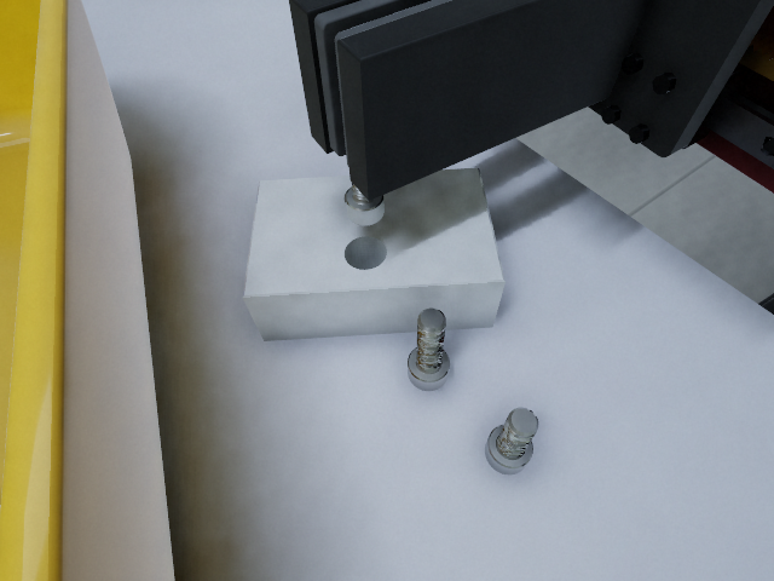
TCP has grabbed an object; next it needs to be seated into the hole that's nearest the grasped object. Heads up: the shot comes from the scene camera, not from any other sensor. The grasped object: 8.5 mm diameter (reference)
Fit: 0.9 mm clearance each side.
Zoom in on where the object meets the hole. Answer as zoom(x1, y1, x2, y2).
zoom(320, 160, 450, 290)
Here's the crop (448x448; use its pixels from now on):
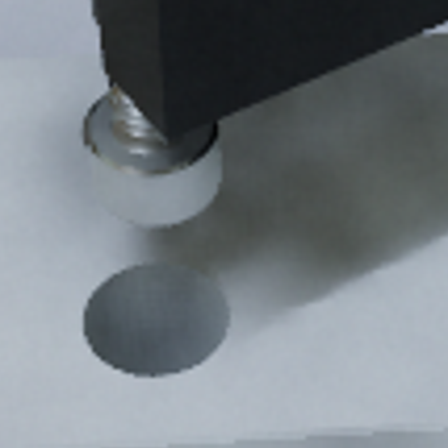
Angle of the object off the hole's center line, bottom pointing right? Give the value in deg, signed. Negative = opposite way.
-0.2
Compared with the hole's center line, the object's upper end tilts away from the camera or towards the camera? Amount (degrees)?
towards, 1.2°
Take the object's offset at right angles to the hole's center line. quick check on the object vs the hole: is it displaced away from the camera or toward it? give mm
away from the camera, 5 mm
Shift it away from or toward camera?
Toward
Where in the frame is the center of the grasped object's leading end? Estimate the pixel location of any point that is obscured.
(157, 182)
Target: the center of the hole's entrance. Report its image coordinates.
(156, 318)
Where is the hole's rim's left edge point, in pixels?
(82, 326)
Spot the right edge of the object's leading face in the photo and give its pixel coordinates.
(221, 176)
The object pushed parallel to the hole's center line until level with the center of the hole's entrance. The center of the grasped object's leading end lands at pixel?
(165, 266)
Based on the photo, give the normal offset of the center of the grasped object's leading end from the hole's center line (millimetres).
5 mm
